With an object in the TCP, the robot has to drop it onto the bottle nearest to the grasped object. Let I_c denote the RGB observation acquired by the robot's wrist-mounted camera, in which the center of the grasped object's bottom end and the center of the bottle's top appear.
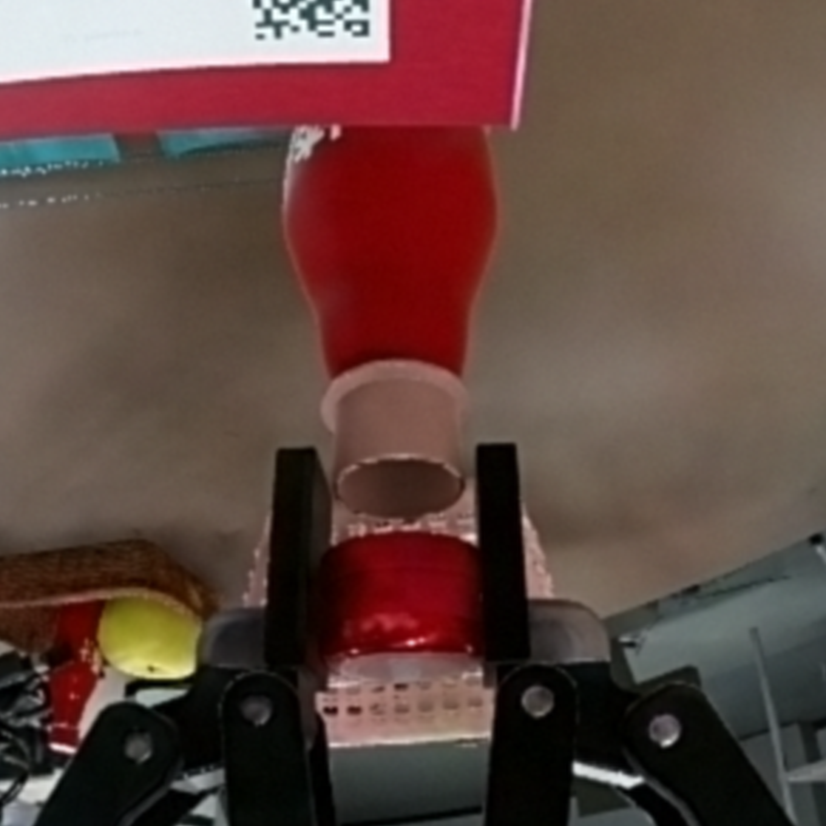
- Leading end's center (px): [401, 561]
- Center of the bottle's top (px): [398, 491]
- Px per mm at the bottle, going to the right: 5.6
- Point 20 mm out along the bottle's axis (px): [401, 594]
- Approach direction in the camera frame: [-0.04, -0.73, 0.68]
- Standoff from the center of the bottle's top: 12.8 mm
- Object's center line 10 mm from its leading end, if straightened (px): [403, 615]
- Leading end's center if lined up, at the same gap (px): [400, 556]
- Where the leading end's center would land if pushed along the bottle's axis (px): [399, 497]
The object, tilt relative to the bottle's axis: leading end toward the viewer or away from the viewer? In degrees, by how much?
4° toward
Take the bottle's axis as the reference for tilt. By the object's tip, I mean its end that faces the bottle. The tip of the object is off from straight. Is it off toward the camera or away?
toward
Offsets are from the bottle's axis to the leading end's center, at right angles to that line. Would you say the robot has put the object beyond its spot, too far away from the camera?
Yes
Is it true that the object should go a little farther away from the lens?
No
